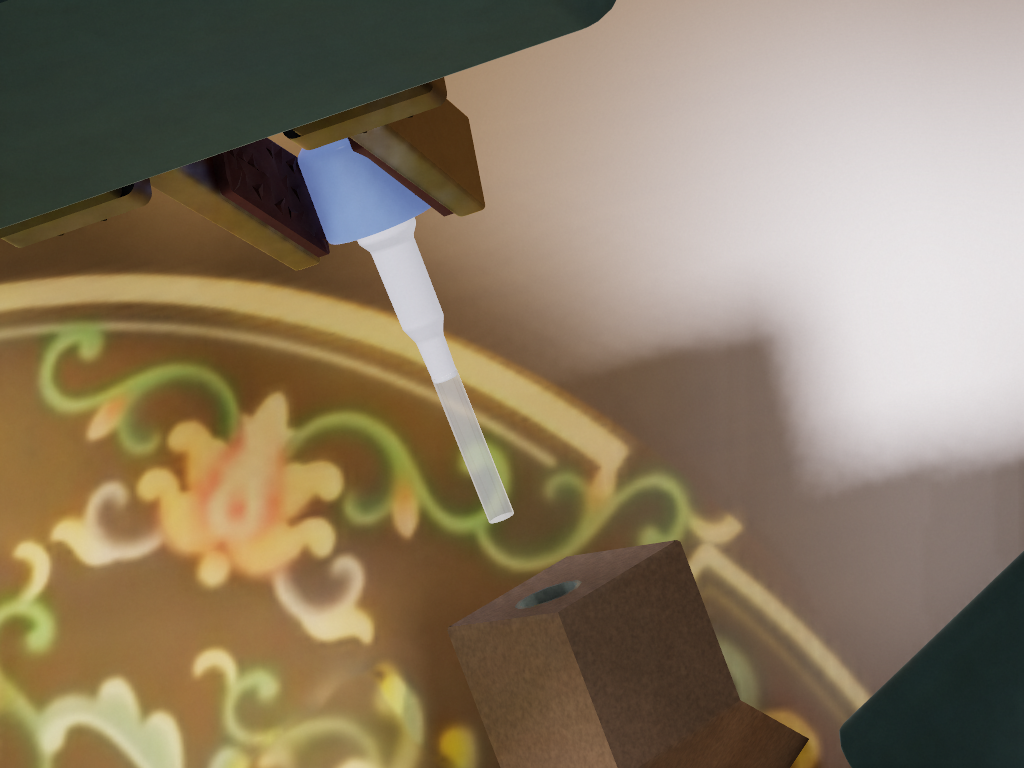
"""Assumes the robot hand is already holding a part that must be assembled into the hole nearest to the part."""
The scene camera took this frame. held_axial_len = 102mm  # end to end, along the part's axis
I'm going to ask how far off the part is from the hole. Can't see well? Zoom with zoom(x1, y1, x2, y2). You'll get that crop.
zoom(410, 370, 760, 720)
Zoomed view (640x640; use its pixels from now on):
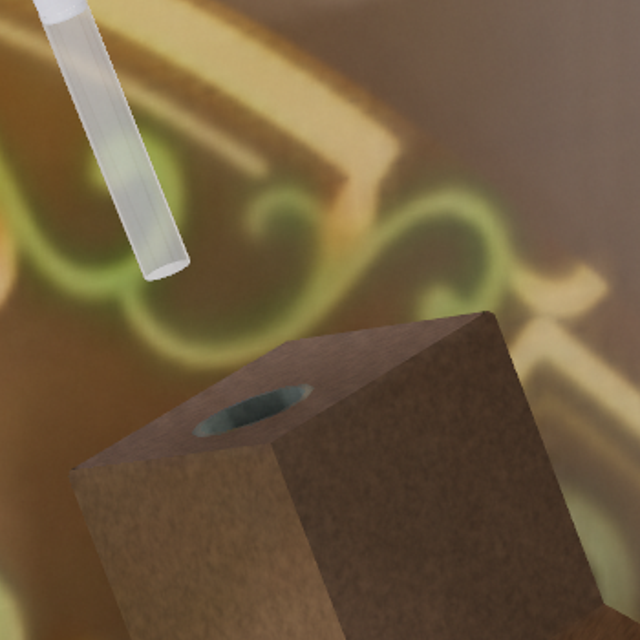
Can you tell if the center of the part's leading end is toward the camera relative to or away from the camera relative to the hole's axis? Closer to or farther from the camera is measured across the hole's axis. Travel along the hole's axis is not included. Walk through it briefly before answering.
Leading end at (167, 270), hole at (252, 410)
Gap along the axis ≈ 14.1 mm
Pushed straight in, it lands at (219, 403)
Its miss has a component of 18.2 px away from the camera
Scale that way ≈ 2.07 px/mm
Offset = 18.2 / 2.07 = 8.8 mm
=> Away
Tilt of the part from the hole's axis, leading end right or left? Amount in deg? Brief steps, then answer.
Leading end at (167, 270)
20 mm back along its center line: (92, 82)
If it were straight, that would be at (94, 80)
The difference has a component of 2.7 px left
At about 10.36 px/mm, that's 2.7 / 10.36 = 0.3 mm
Its tail end leans asin(0.3 / 20) = 1° that way, so its leading end points right
=> Right, 1 degree
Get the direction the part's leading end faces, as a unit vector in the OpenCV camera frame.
[0.36, 0.91, 0.19]
